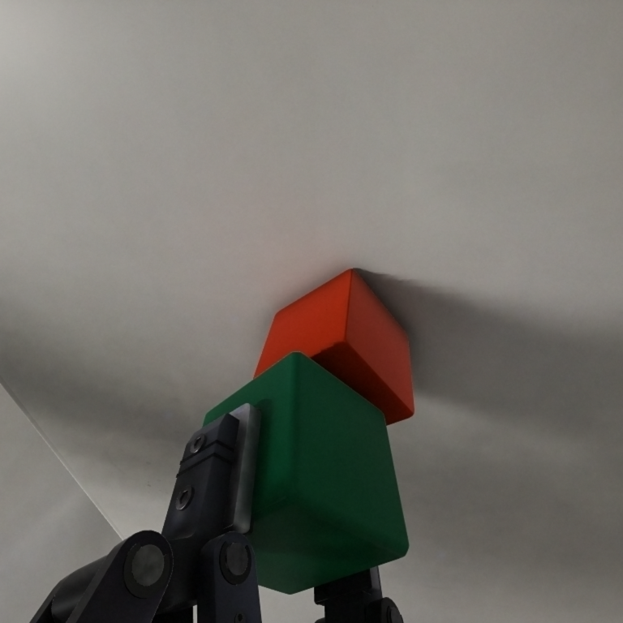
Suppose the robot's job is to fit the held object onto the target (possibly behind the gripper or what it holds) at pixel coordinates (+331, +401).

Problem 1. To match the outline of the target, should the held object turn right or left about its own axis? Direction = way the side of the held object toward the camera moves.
right

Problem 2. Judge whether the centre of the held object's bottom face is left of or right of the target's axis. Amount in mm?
left, 13.8 mm

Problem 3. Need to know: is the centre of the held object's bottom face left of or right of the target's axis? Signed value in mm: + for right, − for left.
-13.8

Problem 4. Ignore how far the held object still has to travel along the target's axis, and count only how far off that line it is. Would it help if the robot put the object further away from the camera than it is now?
Yes

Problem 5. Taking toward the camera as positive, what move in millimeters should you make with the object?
-1.6 mm

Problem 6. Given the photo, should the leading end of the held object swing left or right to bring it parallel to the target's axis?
right

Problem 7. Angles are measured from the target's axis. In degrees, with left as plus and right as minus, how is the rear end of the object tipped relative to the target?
-8°

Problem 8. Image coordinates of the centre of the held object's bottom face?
(295, 411)

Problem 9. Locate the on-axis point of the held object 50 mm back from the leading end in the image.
(291, 557)

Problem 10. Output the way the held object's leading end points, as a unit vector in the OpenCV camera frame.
[-0.02, -0.61, 0.79]

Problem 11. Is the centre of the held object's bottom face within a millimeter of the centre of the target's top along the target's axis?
no

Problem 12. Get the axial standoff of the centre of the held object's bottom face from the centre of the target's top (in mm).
9.0 mm

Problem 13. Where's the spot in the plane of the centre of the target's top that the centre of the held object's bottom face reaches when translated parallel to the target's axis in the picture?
(298, 393)

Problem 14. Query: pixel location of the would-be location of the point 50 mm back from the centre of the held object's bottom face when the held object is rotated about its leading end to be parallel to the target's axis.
(265, 555)
